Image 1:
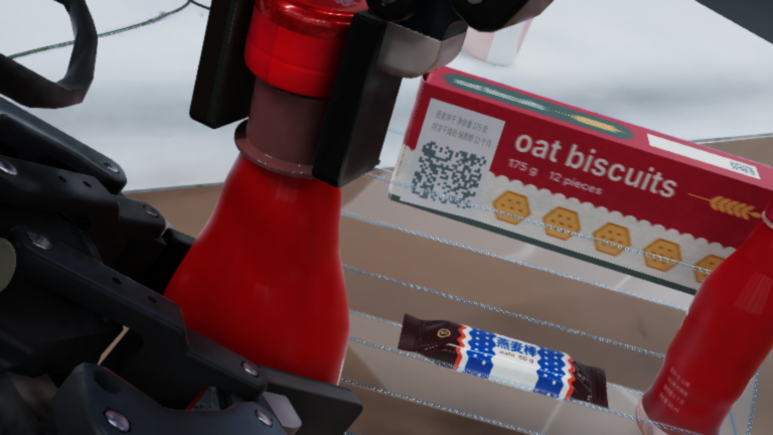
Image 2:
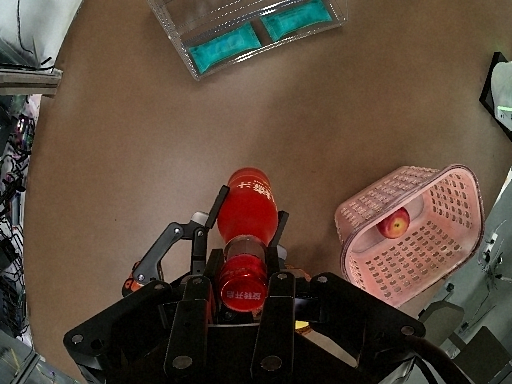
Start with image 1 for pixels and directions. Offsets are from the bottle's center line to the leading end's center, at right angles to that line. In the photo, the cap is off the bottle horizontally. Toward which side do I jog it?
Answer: The right side
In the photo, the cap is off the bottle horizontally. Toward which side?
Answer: The left side
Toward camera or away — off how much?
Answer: 1.2 mm toward the camera.
